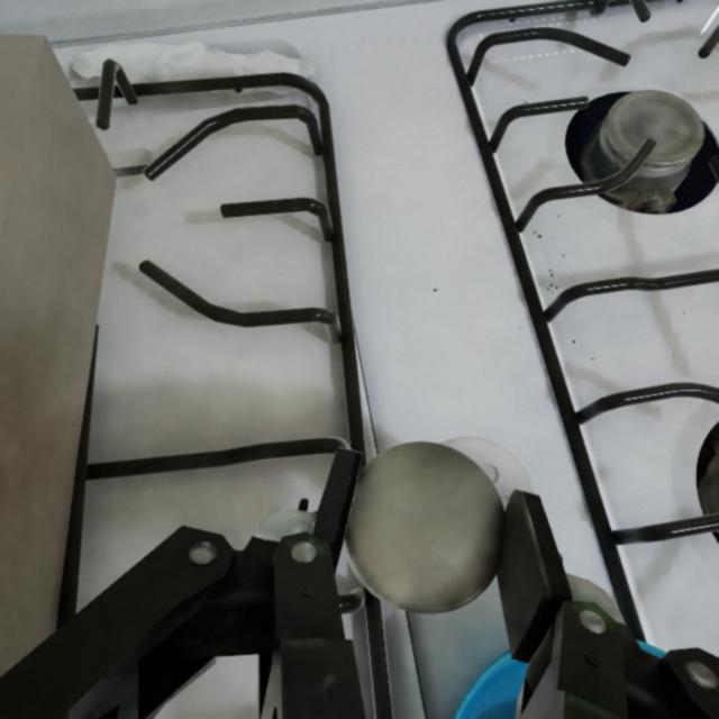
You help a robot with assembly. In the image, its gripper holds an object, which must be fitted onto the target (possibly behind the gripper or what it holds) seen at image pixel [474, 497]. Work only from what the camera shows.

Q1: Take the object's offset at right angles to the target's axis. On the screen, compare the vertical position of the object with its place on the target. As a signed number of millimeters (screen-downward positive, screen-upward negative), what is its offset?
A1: +9.1 mm
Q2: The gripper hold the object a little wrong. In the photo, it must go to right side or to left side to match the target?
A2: Right side
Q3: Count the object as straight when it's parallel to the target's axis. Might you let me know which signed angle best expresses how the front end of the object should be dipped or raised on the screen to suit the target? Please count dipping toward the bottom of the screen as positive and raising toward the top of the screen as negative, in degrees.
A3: -3°
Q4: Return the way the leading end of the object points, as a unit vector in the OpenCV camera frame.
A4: [-0.09, 0.40, 0.91]
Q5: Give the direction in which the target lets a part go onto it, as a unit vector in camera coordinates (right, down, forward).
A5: [0.00, 0.35, 0.94]
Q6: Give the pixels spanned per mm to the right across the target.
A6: 3.2
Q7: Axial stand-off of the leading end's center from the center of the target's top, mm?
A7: Unclear from nearly end-on: roughly 0 to 15 mm. A side view would help.
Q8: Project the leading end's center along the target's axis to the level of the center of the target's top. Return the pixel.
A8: (415, 528)
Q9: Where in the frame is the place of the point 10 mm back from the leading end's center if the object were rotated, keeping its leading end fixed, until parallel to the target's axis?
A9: (420, 525)
